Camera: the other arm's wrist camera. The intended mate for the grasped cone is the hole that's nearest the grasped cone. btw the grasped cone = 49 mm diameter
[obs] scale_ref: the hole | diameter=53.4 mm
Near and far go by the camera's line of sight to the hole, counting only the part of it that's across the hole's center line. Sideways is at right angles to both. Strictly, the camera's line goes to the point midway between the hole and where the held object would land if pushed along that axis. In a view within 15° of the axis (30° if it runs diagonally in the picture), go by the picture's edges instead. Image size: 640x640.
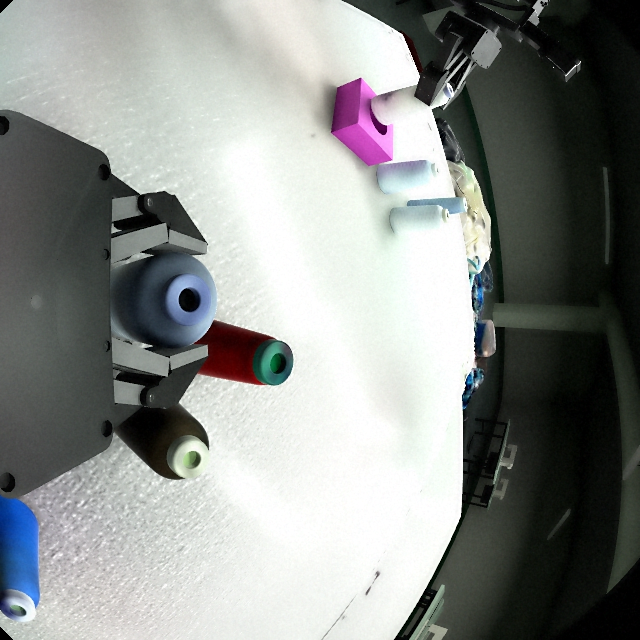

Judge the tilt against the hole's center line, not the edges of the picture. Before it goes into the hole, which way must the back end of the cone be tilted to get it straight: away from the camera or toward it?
The back end must be tilted 8° away from the camera.
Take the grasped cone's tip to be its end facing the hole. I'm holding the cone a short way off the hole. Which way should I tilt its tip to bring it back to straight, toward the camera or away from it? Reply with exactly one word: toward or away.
toward
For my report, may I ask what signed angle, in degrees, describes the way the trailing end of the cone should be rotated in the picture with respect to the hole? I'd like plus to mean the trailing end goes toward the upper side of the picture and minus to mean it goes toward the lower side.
-2°
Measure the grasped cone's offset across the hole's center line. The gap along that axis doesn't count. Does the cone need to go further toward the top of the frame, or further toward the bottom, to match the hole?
Further toward the bottom
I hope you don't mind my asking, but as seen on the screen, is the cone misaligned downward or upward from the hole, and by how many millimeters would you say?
Upward, 11.7 mm
